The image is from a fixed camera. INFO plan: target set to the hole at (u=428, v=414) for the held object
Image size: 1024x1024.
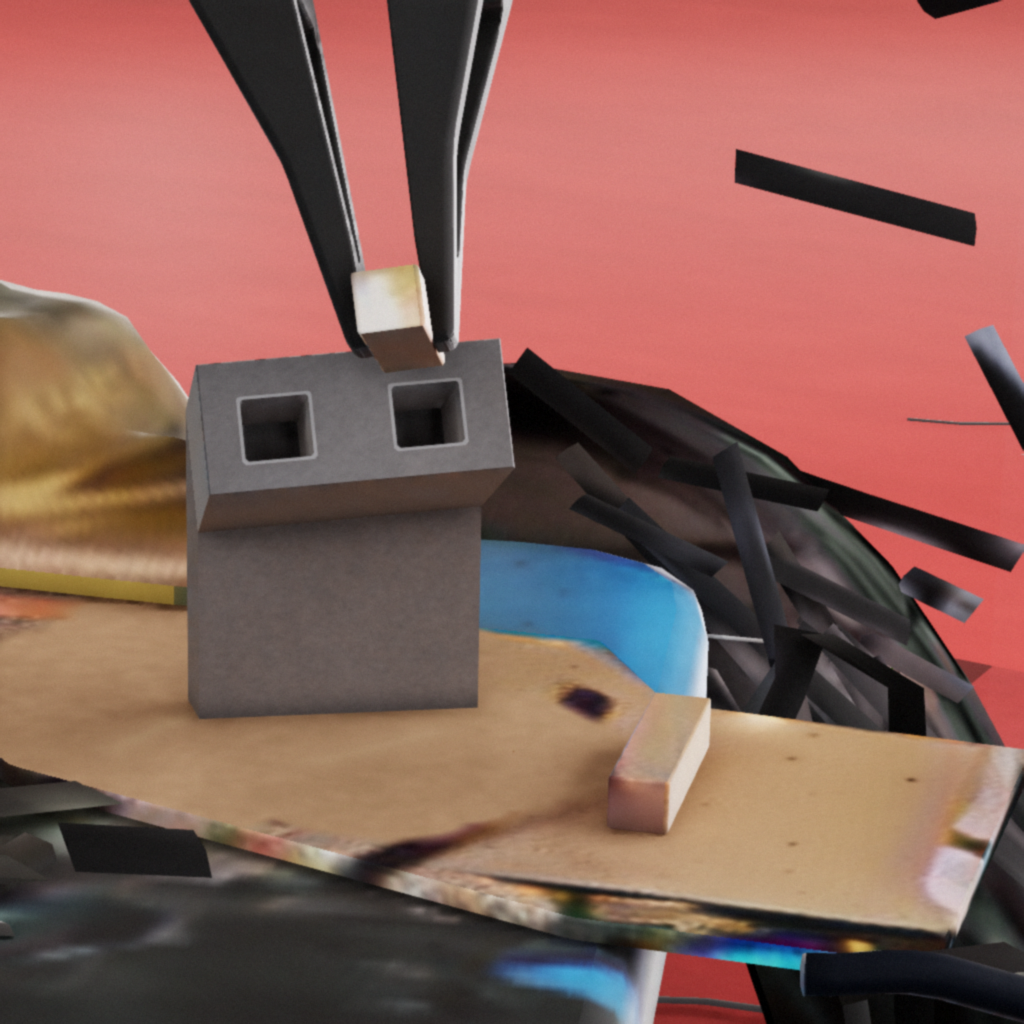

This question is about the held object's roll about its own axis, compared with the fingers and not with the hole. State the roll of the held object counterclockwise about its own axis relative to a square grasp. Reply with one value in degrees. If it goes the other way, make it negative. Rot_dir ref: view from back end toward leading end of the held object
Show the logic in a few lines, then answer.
Across its leading end, its midline runs from (379, 345) to (442, 337)
Square in the fingers, that would run from (379, 346) to (442, 336)
So it's rolled about 2° clockwise
=> -2

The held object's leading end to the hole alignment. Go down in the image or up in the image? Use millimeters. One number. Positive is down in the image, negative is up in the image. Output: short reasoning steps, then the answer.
Leading end at (410, 341), hole at (428, 414)
Gap along the axis ≈ 5.7 mm
Pushed straight in, it lands at (407, 347)
Its miss has a component of 66.6 px up in the image
Scale that way ≈ 5.65 px/mm
Offset = 66.6 / 5.65 = 11.8 mm
=> +11.8

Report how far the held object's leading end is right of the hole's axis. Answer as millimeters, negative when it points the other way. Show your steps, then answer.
Leading end at (410, 341), hole at (428, 414)
Gap along the axis ≈ 5.7 mm
Pushed straight in, it lands at (407, 347)
Its miss has a component of 20.9 px left
Scale that way ≈ 5.7 px/mm
Offset = 20.9 / 5.7 = 3.7 mm
=> -3.7

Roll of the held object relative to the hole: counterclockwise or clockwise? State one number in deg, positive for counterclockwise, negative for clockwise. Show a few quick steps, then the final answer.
Across its leading end, its midline runs from (379, 345) to (442, 337)
Matched to the hole, that would run from (379, 344) to (442, 337)
So it's rolled about 1° counterclockwise
=> +1

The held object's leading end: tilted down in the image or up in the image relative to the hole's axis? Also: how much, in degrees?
2° up

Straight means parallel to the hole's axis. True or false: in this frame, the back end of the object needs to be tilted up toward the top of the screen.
True

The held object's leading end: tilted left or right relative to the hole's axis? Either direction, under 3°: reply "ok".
right

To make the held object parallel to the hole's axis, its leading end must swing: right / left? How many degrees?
10° left

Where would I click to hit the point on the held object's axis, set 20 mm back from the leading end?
(401, 324)

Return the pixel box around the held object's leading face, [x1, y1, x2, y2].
[375, 308, 445, 373]

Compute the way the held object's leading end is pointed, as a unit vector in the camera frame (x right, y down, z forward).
[0.05, 0.09, 0.99]

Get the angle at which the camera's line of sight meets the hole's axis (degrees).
11

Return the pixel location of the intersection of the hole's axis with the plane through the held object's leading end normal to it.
(431, 408)

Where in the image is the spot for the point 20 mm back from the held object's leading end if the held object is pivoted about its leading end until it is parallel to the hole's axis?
(422, 319)
